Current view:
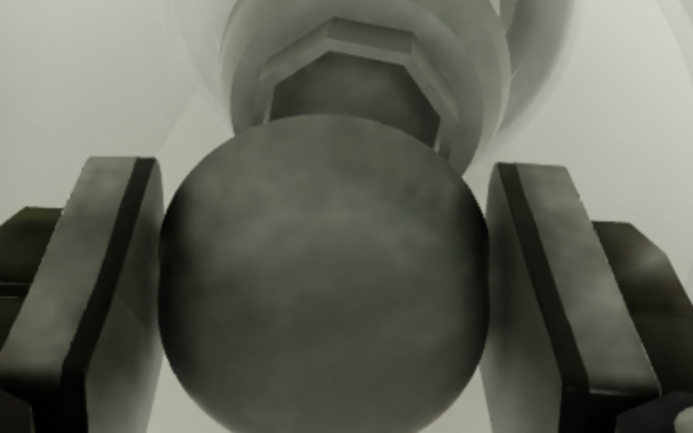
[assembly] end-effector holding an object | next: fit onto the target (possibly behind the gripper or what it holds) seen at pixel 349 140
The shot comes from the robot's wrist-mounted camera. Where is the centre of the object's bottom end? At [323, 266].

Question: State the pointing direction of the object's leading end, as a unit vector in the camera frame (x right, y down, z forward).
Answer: [0.03, -0.40, 0.92]
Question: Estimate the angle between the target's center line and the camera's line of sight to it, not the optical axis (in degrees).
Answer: 23.1
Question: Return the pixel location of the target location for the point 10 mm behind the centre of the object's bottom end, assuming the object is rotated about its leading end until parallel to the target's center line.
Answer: [312, 322]
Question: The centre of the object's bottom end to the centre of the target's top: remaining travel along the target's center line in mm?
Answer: 30.5 mm
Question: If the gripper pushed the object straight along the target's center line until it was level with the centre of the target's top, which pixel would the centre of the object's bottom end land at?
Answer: [349, 140]
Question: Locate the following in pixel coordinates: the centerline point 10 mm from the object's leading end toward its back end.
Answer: [322, 326]
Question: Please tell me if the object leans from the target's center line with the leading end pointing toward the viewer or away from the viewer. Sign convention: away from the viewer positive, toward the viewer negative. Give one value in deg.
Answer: -1.5
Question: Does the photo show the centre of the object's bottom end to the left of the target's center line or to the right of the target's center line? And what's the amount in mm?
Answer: 0.1 mm left
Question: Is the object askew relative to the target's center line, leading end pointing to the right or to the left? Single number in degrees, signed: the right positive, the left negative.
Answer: -5.2
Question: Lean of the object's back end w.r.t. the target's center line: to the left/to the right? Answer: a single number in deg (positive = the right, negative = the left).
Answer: +5.2
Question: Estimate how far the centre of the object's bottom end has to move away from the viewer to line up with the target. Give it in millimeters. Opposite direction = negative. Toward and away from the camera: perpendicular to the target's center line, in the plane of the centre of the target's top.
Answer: -0.1
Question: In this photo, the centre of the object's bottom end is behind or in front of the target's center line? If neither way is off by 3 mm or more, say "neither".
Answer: neither
